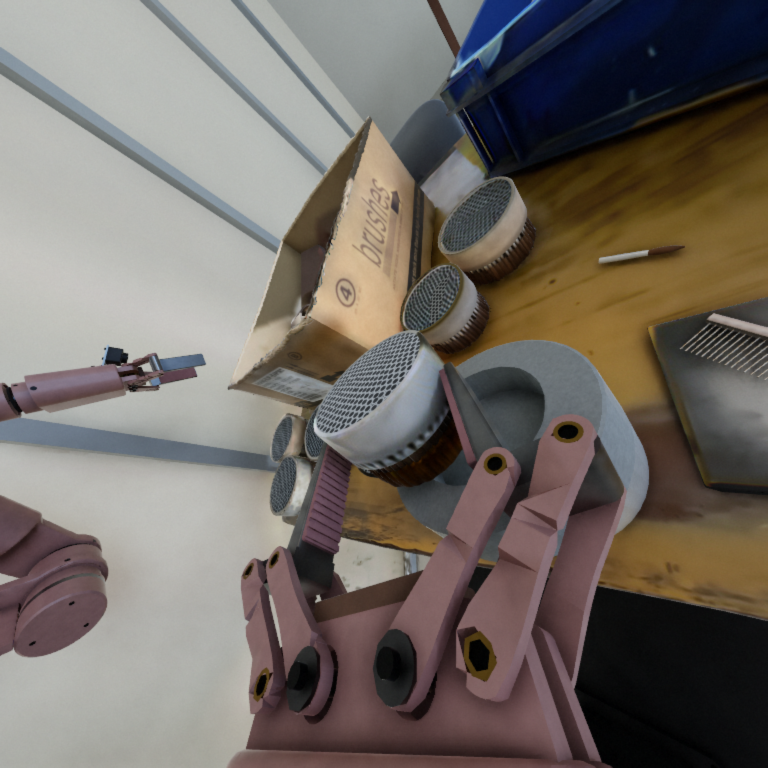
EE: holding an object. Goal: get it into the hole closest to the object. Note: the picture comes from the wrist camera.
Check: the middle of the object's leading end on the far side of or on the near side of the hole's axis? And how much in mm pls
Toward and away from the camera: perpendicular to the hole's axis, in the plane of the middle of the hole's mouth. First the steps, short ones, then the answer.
Leading end at (420, 435), hole at (470, 419)
Gap along the axis ≈ 4.8 mm
Pushed straight in, it lands at (424, 439)
Its miss has a component of 20.8 px to the far side
Scale that way ≈ 0.99 px/mm
Offset = 20.8 / 0.99 = 21.0 mm
Final answer: 21.0 mm to the far side
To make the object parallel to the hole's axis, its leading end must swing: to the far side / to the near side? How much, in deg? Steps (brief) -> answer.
Leading end at (420, 435)
50 mm back along its center line: (371, 385)
If it were straight, that would be at (365, 389)
The difference has a component of 1.8 px to the near side
At about 0.52 px/mm, that's 1.8 / 0.52 = 3.5 mm
Its back end leans asin(3.5 / 50) = 4° that way, so its leading end points to the far side
Final answer: 4° to the near side
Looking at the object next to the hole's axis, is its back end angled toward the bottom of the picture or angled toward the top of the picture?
up
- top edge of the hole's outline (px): (517, 367)
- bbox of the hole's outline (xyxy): [418, 367, 544, 485]
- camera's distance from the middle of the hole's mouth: 15.9 cm
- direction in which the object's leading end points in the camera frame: [0.63, 0.67, 0.40]
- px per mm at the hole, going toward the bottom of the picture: 1.7
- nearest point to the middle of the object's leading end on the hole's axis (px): (465, 414)
